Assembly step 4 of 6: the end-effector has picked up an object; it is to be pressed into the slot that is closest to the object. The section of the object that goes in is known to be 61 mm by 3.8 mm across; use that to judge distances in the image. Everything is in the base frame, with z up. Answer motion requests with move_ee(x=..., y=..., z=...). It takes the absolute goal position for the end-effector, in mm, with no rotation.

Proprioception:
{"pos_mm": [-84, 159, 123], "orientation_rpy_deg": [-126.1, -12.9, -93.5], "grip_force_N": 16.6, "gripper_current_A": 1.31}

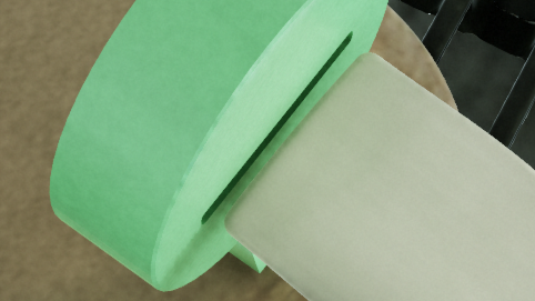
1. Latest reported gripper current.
1.31 A
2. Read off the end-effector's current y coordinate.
159 mm
